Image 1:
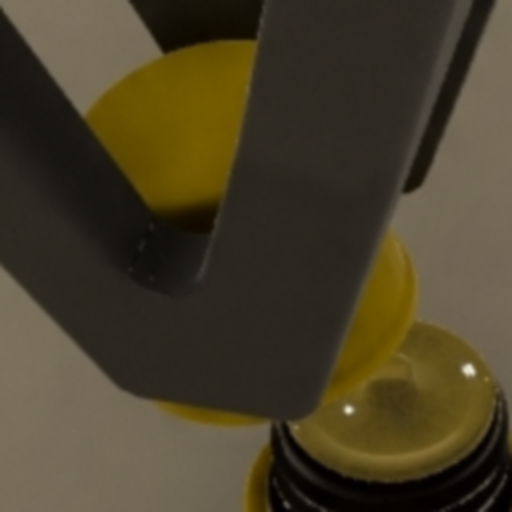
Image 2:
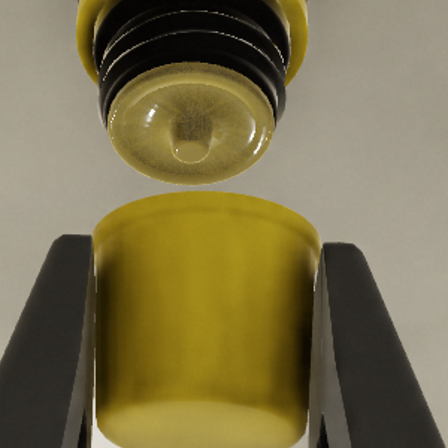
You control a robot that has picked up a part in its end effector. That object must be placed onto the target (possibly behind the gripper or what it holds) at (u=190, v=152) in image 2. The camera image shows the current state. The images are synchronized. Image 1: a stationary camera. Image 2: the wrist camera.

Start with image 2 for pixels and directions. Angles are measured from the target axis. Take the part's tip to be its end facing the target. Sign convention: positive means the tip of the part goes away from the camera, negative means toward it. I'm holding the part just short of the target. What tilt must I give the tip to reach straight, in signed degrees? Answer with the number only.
14

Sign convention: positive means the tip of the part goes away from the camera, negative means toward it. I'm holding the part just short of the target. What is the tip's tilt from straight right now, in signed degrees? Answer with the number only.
-14

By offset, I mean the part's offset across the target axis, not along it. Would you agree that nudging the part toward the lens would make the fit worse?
No

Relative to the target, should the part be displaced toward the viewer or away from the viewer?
Toward the viewer

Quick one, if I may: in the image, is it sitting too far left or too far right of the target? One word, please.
right

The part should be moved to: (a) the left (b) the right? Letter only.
a

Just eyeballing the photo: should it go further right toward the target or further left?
It should go further left.
